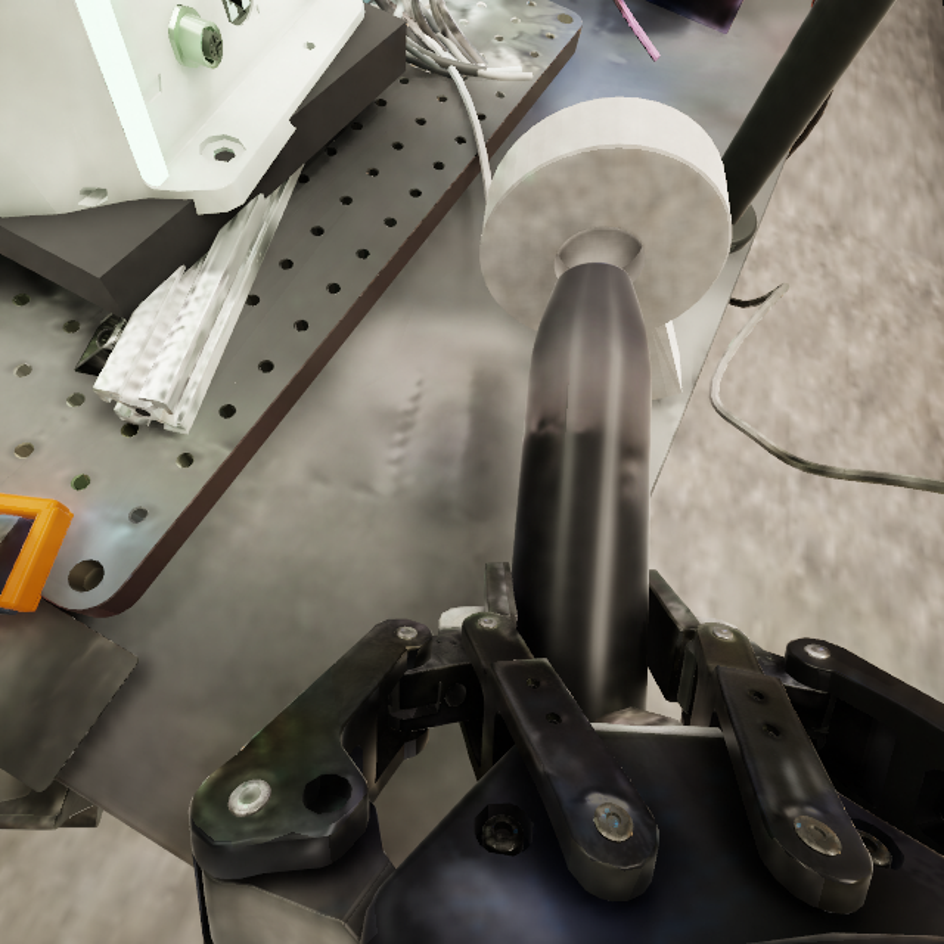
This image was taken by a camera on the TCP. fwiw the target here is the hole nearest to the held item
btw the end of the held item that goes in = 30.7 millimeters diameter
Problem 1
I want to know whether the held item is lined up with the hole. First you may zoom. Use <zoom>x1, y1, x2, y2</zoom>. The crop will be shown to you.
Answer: <zoom>420, 100, 900, 580</zoom>
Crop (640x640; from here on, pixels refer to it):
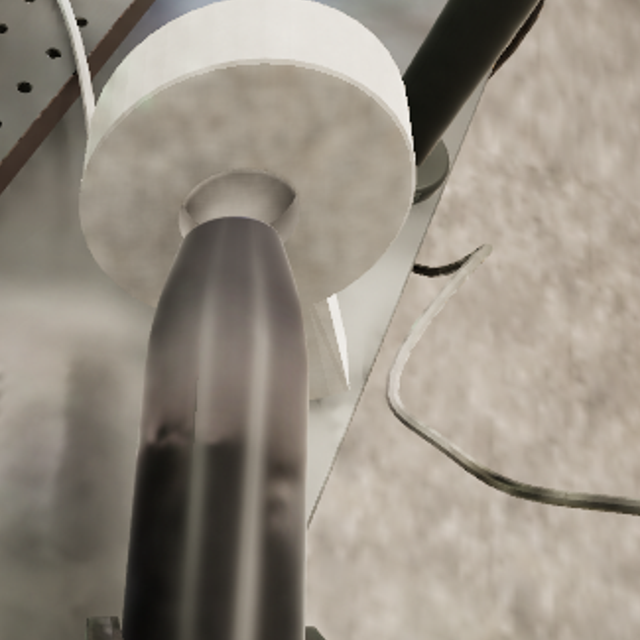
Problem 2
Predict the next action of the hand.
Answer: Swing the held item's rear end 10° nearer to the camera, pivoting on its leading end. Shift the held item 1.9 mm to the right and 2.9 mm further from the camera. Then slide it straight in.
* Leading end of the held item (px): (230, 243)
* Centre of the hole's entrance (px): (238, 218)
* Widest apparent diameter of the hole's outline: 122 px
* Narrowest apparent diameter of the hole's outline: 92 px
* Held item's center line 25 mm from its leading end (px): (225, 331)
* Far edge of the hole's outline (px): (237, 261)
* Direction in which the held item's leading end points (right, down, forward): [0.10, -0.96, 0.25]
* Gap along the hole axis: 11.5 mm
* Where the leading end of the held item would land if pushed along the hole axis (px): (231, 210)
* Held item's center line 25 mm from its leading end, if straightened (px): (228, 320)
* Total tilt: 10°
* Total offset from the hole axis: 3.4 mm
